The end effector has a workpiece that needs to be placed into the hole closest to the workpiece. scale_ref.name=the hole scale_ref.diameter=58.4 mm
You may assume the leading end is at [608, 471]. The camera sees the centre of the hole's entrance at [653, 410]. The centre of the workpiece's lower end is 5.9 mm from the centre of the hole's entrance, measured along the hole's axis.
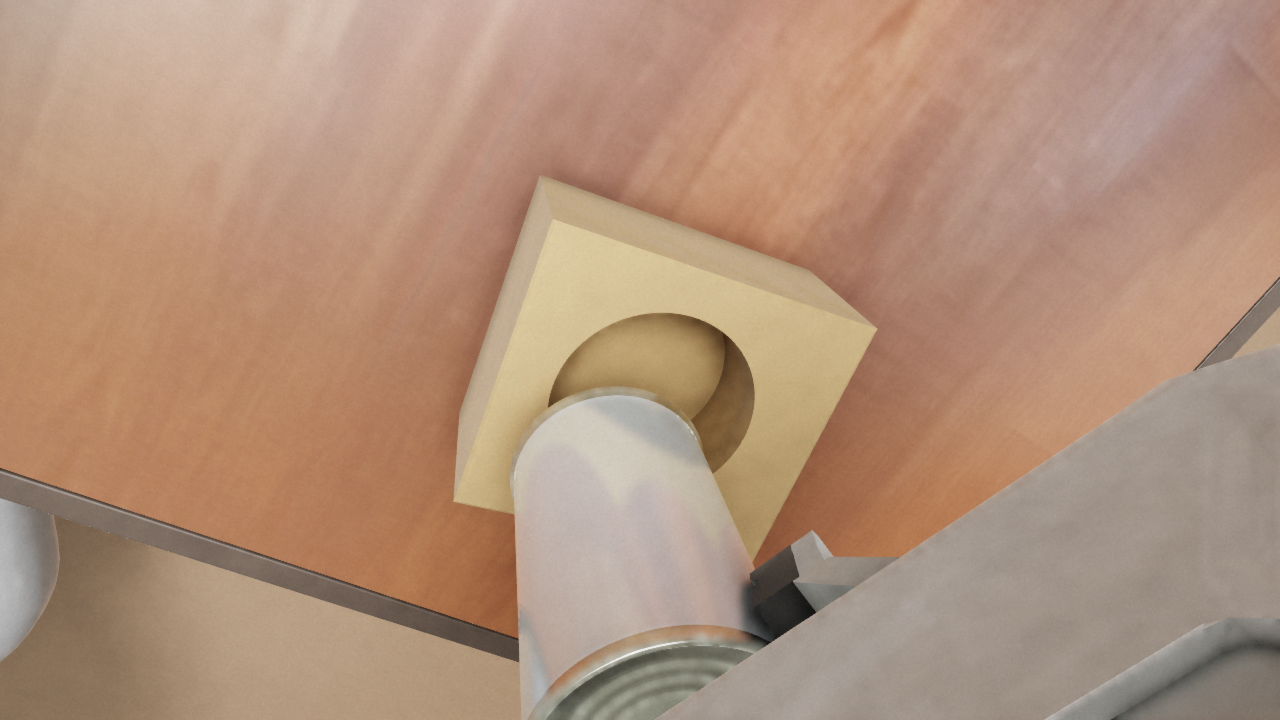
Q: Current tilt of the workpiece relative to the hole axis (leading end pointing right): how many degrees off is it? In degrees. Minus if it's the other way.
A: 1
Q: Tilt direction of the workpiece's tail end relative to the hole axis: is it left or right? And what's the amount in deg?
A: 1° left
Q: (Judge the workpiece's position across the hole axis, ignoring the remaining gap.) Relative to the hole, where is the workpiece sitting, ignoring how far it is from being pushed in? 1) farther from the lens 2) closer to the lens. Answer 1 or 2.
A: 1
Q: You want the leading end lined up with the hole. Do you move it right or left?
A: right
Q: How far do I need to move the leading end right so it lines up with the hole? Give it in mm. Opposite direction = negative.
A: 17
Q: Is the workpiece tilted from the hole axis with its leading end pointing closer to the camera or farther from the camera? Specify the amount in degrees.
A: 0°
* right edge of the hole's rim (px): [752, 378]
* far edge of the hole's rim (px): [677, 492]
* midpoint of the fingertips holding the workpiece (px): [666, 670]
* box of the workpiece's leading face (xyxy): [510, 384, 702, 549]
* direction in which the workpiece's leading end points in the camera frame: [-0.17, -0.43, 0.89]
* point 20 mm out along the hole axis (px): [668, 448]
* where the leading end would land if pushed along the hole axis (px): [605, 459]
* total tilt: 1°
